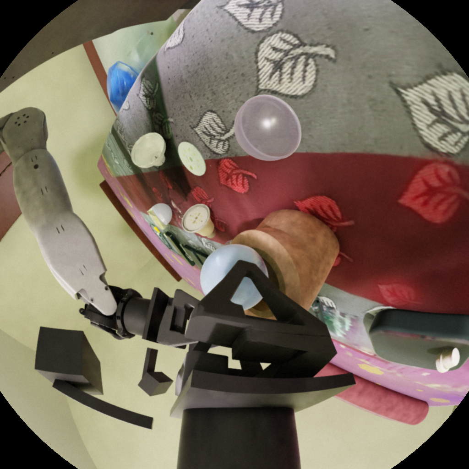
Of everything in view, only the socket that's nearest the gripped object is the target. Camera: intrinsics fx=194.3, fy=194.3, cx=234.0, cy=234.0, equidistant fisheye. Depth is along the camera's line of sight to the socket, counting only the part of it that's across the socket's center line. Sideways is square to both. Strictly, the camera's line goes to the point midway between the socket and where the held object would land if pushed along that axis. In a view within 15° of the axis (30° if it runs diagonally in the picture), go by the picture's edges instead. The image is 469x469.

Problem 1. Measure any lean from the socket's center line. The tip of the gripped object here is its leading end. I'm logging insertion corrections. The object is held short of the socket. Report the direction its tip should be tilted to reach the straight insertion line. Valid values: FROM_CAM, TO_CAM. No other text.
TO_CAM

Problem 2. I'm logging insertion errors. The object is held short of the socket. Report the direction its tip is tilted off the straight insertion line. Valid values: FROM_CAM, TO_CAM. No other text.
FROM_CAM

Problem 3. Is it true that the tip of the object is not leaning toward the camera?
Yes

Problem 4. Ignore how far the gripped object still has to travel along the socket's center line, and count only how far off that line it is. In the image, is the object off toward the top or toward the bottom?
Top

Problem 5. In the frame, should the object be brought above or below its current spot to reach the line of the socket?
Below

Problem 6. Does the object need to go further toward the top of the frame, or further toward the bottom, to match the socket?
Further toward the bottom

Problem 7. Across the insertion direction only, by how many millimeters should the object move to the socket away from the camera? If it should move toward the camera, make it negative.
+8.6 mm

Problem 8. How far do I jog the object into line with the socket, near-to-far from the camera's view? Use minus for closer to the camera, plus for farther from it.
+8.6 mm
